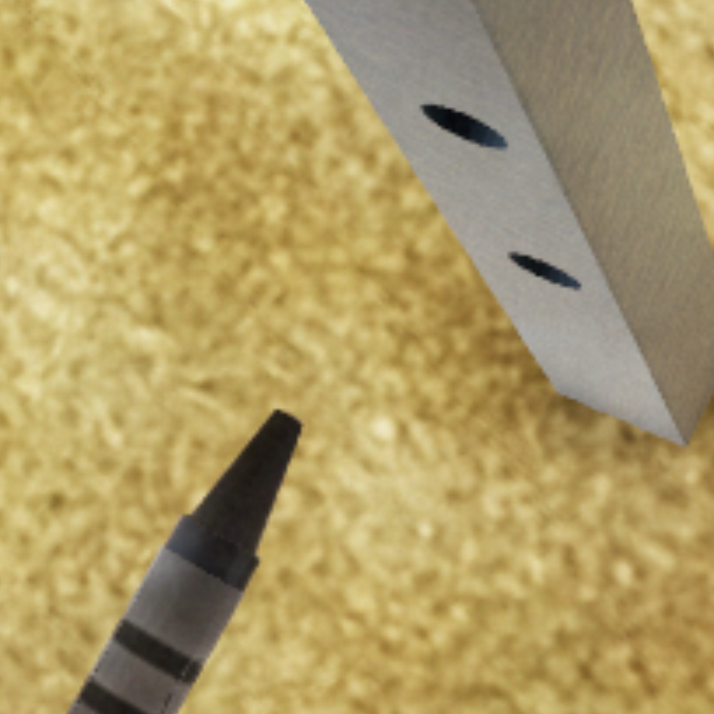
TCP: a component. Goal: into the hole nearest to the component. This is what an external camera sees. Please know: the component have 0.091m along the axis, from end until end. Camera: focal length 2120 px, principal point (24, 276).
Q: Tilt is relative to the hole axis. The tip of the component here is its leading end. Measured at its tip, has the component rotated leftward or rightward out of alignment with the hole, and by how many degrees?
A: Rightward, 3°
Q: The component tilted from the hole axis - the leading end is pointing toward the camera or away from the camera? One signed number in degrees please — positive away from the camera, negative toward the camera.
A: -3
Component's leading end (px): (292, 411)
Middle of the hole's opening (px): (464, 126)
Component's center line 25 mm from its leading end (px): (143, 675)
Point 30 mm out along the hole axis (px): (305, 445)
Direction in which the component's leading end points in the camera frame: [0.50, -0.87, 0.05]
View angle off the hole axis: 75 degrees
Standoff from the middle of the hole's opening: 27.8 mm
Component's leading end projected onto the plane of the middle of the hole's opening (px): (439, 118)
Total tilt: 4 degrees
